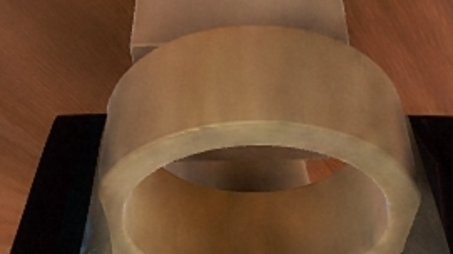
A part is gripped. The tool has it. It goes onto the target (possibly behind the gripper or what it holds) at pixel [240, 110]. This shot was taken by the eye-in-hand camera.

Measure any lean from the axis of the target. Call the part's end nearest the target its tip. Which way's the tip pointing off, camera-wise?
Away from the camera.
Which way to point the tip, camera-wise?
Toward the camera.
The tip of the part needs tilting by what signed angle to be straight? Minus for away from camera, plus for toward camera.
+4°
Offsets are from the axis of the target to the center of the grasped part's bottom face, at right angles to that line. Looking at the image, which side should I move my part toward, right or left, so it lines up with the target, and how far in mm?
Left, 2 mm
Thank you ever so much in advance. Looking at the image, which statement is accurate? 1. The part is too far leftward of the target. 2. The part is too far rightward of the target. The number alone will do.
2
